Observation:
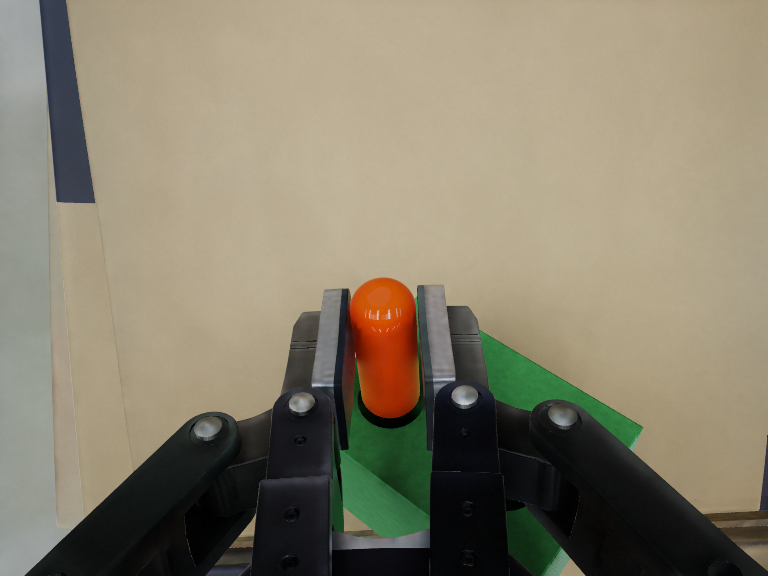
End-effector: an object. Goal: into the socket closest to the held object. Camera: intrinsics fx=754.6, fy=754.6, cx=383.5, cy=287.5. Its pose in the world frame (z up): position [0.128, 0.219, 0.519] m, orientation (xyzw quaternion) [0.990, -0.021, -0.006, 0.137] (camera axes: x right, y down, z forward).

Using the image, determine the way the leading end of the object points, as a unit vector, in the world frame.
[0.01, -0.79, -0.62]
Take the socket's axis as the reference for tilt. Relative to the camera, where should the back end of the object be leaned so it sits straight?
Away from the camera
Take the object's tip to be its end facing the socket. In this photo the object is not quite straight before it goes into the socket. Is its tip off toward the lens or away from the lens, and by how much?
Away from the lens, 4°
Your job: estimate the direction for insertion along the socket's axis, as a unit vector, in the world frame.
[0.00, -0.83, -0.56]
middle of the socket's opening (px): (390, 398)
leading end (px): (390, 392)
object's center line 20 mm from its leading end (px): (387, 356)
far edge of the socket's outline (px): (389, 370)
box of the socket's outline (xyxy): [357, 370, 424, 428]
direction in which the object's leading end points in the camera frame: [0.05, 0.59, 0.81]
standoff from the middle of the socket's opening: 0.32 cm
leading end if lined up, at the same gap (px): (390, 392)
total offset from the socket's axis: 0.01 cm
